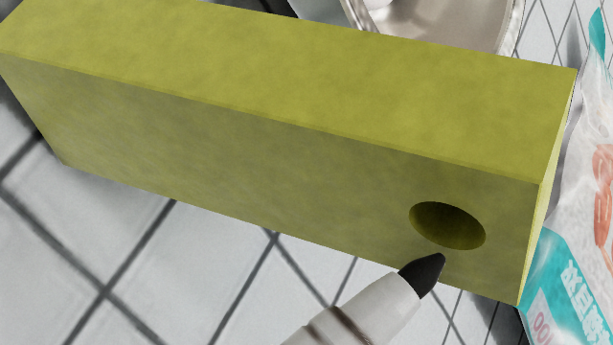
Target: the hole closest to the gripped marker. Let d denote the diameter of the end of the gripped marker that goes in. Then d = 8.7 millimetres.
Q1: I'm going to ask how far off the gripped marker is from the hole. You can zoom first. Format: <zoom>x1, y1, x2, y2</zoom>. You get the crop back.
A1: <zoom>360, 125, 580, 345</zoom>
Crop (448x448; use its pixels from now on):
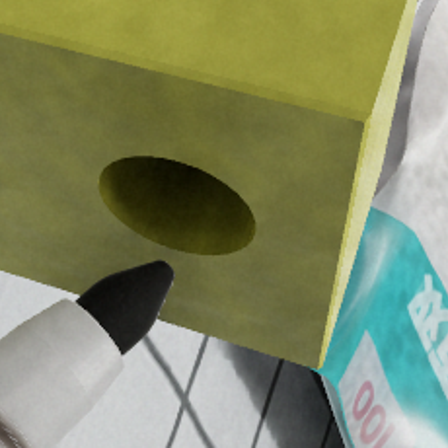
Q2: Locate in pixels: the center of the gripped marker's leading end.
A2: (168,266)
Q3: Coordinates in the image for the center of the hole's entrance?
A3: (175,207)
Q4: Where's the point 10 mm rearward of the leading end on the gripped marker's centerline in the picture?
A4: (73,350)
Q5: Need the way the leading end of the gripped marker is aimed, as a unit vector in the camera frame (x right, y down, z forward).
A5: [0.76, -0.60, 0.23]
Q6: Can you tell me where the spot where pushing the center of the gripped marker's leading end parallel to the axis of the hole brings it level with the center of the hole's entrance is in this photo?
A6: (184,226)
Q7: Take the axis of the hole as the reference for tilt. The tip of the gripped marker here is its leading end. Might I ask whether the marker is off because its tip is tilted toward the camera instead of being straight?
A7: Yes
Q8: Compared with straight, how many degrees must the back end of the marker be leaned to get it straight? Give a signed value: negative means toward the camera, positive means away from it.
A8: -10°
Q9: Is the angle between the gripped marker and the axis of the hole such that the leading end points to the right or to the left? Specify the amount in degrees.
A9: 26° right
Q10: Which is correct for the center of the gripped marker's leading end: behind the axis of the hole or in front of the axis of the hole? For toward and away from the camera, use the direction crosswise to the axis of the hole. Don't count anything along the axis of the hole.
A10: Behind
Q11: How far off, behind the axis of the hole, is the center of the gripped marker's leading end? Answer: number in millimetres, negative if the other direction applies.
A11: 2.2
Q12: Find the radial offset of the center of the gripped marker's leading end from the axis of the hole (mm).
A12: 2.5
